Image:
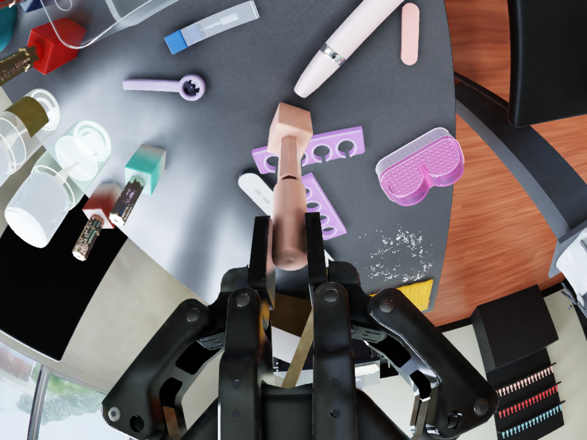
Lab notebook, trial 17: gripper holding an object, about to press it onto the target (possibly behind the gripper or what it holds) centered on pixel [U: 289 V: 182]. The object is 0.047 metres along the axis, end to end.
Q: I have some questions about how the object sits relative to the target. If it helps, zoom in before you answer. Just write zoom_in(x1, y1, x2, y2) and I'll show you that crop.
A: zoom_in(230, 140, 360, 270)
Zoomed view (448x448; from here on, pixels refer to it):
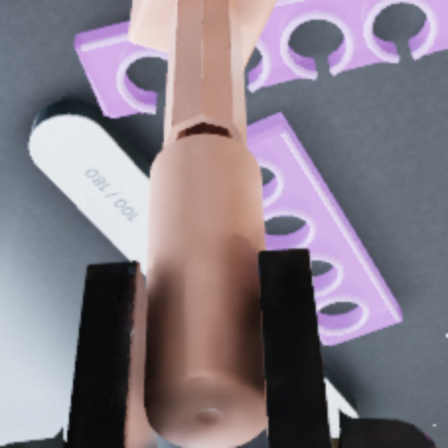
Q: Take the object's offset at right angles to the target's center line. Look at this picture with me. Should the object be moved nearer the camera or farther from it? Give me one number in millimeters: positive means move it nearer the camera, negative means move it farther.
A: +2 mm
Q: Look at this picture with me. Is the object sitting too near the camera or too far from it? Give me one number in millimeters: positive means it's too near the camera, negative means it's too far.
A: -2 mm
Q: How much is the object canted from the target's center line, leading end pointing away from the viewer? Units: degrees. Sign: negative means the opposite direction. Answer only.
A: +2
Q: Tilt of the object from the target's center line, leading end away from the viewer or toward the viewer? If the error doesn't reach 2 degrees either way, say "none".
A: none
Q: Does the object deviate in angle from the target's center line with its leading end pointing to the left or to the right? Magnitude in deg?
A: Left, 1 degree
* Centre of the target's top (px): [204, 148]
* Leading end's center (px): [205, 178]
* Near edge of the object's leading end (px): [205, 133]
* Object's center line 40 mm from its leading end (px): [208, 373]
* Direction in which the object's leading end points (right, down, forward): [-0.02, -0.71, 0.70]
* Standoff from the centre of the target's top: 5 mm
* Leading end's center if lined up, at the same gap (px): [204, 167]
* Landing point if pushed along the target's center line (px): [205, 159]
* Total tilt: 2 degrees
